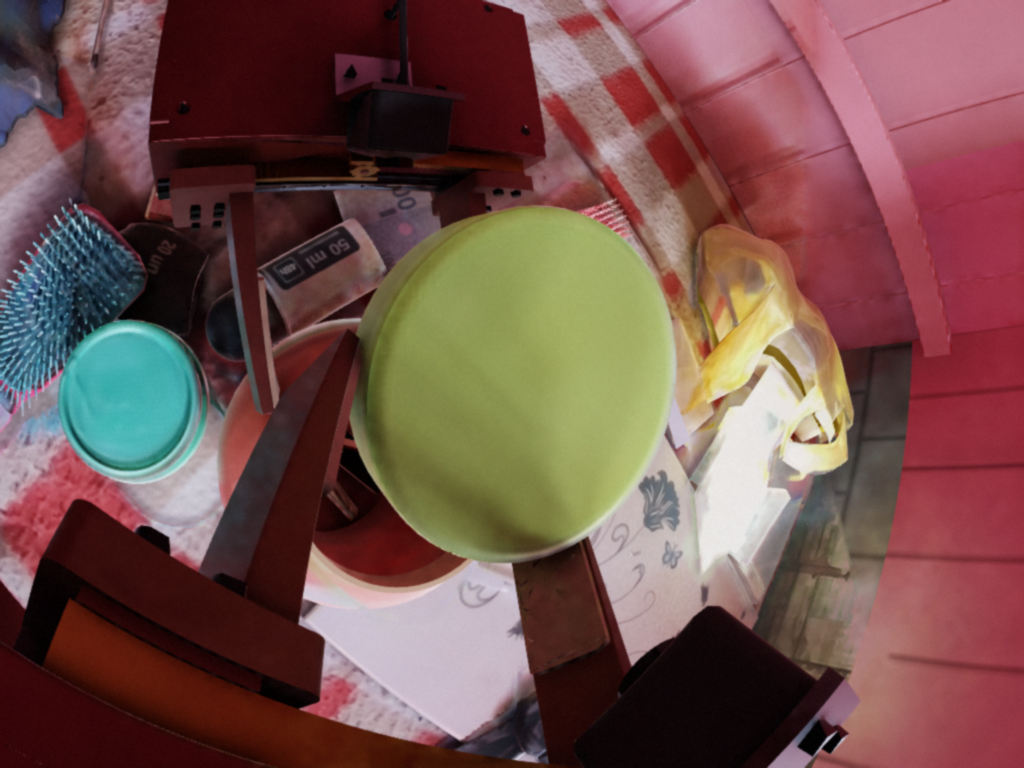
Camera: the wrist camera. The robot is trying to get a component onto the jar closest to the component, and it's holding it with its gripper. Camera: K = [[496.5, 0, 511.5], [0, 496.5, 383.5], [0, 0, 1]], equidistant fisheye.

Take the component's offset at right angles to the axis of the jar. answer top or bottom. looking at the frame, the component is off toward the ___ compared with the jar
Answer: top
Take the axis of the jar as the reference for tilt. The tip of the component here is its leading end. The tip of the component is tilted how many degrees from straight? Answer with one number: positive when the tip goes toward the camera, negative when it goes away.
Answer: -3°
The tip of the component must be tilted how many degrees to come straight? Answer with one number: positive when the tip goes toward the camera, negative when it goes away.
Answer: +3°
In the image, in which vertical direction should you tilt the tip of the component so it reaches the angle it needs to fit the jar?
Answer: Down
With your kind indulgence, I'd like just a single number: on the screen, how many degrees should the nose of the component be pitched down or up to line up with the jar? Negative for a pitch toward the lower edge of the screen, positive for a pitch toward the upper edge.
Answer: -16°
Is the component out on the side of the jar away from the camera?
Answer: Yes
